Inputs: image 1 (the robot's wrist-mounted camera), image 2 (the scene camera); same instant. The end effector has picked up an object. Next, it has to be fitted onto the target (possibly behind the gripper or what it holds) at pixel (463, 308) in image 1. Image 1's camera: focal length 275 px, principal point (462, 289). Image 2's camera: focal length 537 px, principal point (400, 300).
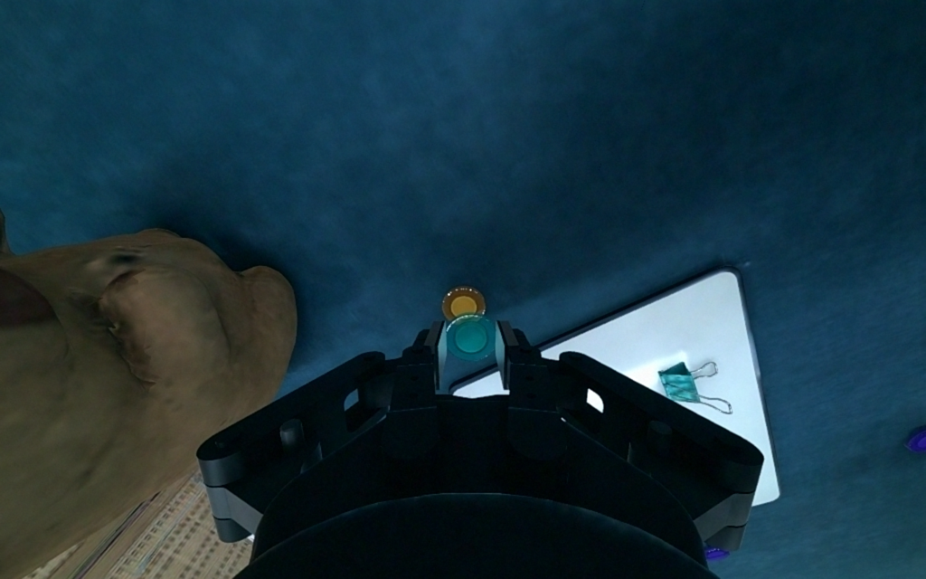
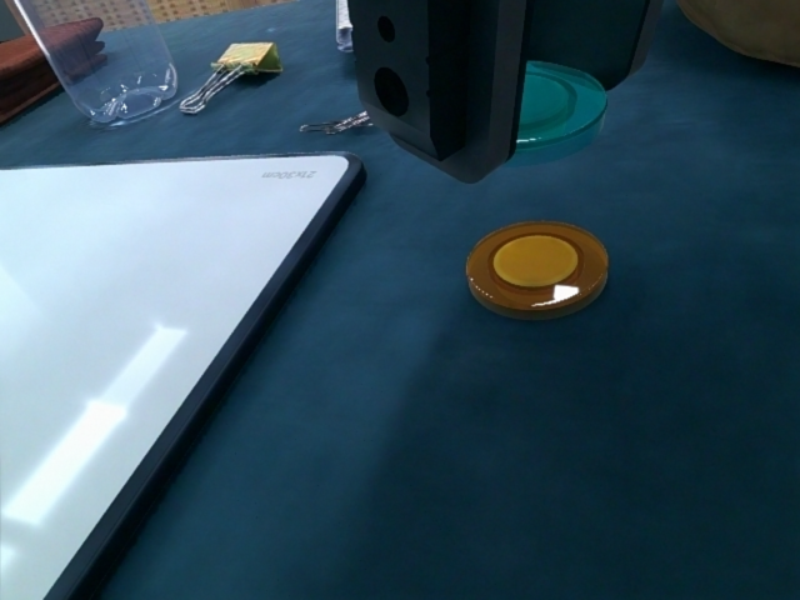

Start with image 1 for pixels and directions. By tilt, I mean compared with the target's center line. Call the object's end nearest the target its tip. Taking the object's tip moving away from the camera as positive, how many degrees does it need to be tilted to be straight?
-6.5°
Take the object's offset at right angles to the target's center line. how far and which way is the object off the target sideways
4.5 mm right
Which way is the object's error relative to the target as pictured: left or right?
Right
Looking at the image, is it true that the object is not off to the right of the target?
No
